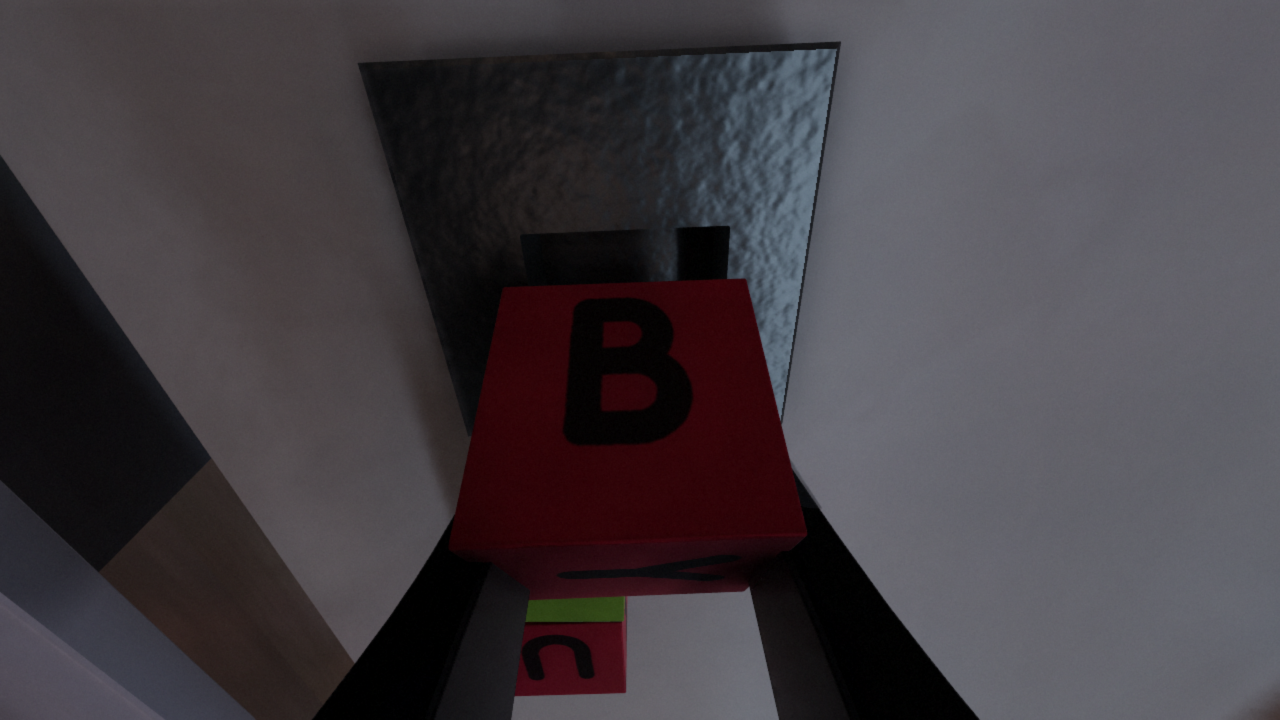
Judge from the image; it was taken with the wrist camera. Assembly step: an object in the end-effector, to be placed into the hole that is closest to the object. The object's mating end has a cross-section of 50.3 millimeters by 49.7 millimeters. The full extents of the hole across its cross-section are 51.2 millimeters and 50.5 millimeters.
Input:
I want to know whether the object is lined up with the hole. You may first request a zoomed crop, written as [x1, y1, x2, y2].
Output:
[270, 50, 910, 690]
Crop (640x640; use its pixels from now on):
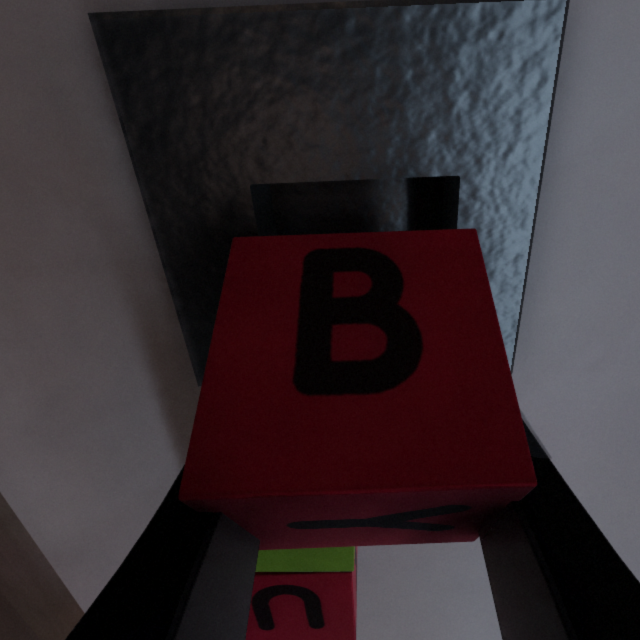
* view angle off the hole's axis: 25 degrees
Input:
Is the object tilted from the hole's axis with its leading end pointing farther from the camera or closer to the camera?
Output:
closer
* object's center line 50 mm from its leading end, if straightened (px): x=357, y=461
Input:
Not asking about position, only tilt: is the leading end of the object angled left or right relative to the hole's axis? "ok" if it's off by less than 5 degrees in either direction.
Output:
ok
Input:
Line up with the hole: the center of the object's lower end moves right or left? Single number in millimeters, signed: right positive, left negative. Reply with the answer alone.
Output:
0.1
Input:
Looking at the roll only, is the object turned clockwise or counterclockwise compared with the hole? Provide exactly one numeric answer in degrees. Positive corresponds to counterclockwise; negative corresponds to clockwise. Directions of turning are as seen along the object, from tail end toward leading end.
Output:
0
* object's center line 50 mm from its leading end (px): x=364, y=519
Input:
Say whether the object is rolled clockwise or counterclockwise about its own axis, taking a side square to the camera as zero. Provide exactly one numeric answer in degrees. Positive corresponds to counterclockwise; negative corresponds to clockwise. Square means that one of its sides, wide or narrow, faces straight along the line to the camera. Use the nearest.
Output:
1
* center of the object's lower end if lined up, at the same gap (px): x=359, y=294
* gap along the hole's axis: 11.5 mm
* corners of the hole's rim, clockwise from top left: x=249, y=184, x=460, y=175, x=449, y=347, x=278, y=354
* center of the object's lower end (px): x=359, y=303
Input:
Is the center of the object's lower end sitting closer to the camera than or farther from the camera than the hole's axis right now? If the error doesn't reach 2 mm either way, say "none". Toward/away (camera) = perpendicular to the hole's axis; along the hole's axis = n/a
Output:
farther
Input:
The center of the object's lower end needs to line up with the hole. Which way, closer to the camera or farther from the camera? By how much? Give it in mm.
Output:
closer, 2.5 mm
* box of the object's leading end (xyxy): [232, 226, 476, 356]
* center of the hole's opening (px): x=359, y=274
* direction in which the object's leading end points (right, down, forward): [-0.03, -0.81, 0.58]
